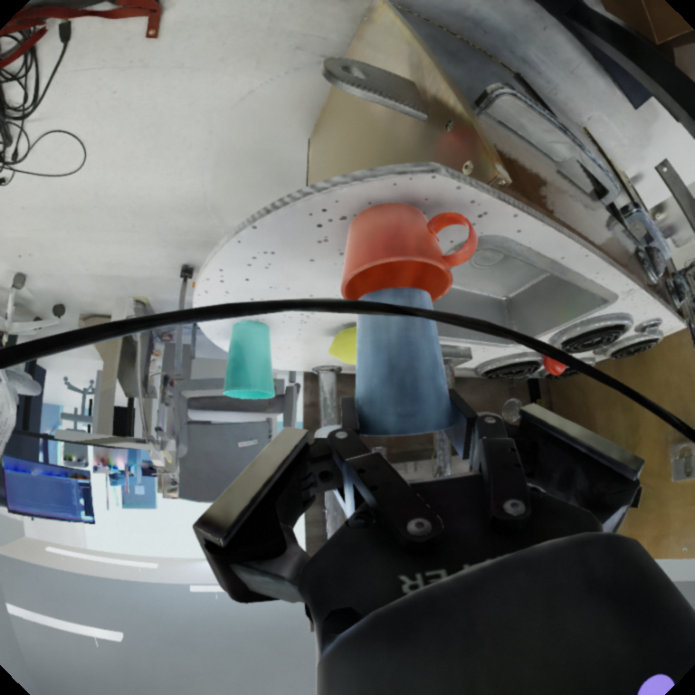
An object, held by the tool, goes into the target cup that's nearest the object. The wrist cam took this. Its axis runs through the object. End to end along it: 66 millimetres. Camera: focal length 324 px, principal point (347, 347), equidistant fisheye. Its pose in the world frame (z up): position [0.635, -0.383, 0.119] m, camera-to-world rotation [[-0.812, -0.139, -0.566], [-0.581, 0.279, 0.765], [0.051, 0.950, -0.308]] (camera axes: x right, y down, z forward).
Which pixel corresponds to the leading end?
(393, 298)
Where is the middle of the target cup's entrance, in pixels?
(397, 289)
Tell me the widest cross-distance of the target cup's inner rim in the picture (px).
104 px
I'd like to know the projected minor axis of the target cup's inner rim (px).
48 px
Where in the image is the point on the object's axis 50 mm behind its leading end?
(402, 397)
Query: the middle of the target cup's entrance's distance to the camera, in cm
16.9 cm
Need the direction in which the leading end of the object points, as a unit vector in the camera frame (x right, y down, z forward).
[-0.06, -0.99, 0.14]
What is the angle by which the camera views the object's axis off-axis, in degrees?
74°
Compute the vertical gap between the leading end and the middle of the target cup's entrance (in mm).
4.9 mm
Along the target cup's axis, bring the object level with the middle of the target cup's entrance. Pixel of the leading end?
(392, 290)
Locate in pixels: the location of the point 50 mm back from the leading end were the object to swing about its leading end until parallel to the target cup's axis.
(403, 395)
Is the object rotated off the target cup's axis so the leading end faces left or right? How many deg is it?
Right, 1°
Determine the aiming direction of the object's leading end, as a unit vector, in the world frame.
[0.11, -0.13, -0.99]
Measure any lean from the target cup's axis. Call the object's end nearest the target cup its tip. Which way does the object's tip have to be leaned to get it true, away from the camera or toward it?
Away
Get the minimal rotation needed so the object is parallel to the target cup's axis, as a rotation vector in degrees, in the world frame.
[7, 6, 0]
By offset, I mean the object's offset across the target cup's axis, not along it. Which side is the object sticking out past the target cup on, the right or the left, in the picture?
left
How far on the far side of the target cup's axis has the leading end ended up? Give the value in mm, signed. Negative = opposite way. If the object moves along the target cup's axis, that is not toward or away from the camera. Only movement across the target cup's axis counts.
0.1
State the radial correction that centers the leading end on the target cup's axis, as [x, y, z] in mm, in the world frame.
[-1.7, -2.0, 0.0]
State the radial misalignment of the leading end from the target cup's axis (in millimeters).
2.6 mm
